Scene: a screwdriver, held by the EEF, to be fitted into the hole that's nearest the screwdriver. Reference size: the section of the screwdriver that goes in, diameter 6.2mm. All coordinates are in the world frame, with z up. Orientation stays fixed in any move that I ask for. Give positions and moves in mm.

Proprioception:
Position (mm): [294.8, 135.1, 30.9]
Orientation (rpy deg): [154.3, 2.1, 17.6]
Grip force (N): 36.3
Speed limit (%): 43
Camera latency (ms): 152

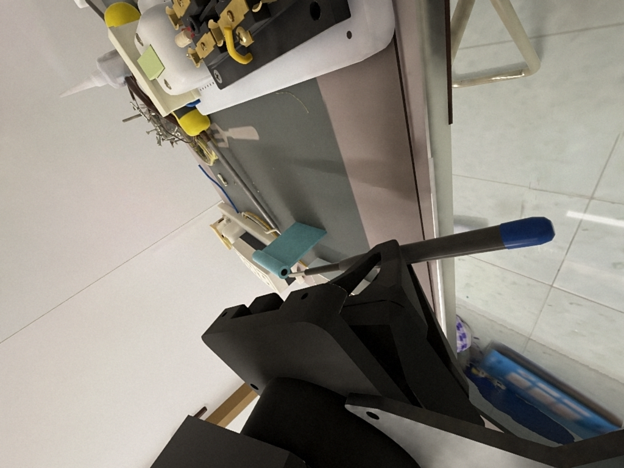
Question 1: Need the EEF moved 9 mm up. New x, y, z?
[294.8, 135.1, 39.9]

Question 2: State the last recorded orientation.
[154.3, 2.1, 17.6]
